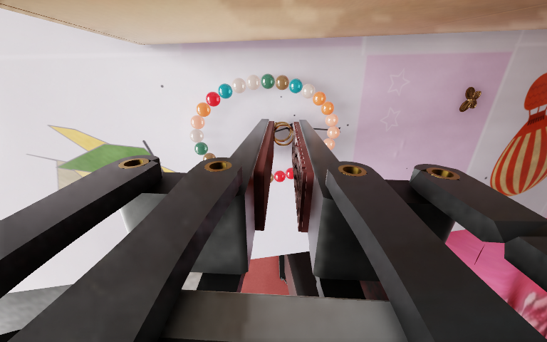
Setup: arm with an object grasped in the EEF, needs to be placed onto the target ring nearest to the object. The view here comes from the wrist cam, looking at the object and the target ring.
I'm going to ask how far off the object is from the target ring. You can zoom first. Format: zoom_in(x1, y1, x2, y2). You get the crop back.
zoom_in(220, 80, 320, 180)
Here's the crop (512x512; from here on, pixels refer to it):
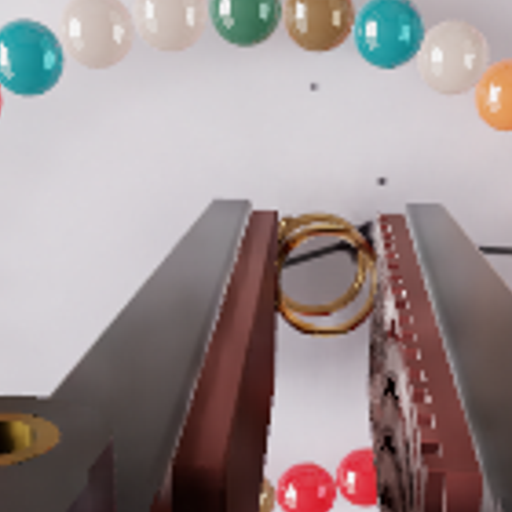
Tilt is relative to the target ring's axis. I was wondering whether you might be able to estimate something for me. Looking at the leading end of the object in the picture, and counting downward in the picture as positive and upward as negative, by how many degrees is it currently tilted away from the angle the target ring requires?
+11°
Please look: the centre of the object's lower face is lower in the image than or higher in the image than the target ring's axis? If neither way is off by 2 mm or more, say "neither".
neither
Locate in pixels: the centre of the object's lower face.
x=328, y=279
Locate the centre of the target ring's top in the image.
x=316, y=264
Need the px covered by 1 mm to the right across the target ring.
8.3
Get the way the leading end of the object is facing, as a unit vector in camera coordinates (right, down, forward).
[0.04, -0.23, 0.97]
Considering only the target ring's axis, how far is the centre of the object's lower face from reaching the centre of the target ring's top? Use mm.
6.8 mm
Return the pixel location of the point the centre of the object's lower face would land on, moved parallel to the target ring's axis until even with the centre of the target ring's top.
x=317, y=264
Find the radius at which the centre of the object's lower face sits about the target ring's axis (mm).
0.2
